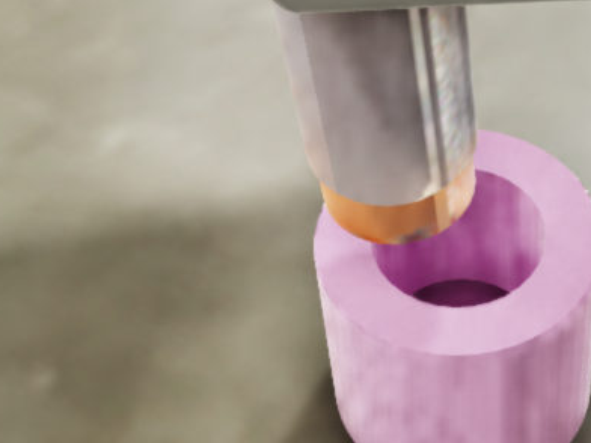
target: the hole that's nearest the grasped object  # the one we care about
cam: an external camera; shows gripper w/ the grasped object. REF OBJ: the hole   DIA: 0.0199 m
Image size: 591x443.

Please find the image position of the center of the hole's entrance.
[457, 235]
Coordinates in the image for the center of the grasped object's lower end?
[399, 186]
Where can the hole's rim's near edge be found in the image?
[462, 307]
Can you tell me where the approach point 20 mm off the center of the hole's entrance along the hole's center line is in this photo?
[453, 118]
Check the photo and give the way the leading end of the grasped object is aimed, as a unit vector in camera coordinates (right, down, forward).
[0.11, 0.65, 0.75]
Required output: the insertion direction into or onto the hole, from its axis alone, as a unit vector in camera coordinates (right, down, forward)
[0.06, 0.64, 0.76]
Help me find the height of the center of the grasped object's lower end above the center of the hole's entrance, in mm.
11.2
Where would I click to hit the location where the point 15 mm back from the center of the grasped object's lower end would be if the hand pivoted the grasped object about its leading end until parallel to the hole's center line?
[392, 92]
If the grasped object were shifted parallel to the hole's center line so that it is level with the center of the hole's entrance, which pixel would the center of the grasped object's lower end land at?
[404, 249]
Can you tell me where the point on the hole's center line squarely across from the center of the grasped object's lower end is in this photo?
[455, 172]
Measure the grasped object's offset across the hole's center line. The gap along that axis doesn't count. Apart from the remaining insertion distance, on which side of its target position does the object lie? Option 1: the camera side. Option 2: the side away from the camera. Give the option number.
1
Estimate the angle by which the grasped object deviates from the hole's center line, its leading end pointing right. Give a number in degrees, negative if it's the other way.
3
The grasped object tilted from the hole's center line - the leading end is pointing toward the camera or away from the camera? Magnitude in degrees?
1° toward
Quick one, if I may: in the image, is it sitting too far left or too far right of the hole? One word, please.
left
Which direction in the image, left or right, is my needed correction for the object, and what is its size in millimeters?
Right, 6.1 mm
